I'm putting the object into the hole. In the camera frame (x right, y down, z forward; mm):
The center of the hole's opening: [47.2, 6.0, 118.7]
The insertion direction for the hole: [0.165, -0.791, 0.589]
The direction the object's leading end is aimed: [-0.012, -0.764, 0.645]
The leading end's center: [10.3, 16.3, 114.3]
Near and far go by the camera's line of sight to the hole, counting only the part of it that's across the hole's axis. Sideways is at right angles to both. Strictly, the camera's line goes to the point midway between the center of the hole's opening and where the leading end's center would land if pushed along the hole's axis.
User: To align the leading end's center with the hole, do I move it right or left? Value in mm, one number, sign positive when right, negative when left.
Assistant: 34.5
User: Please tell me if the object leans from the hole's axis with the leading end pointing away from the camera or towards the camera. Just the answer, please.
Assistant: away
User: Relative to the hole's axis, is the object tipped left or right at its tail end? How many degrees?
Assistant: right, 11°
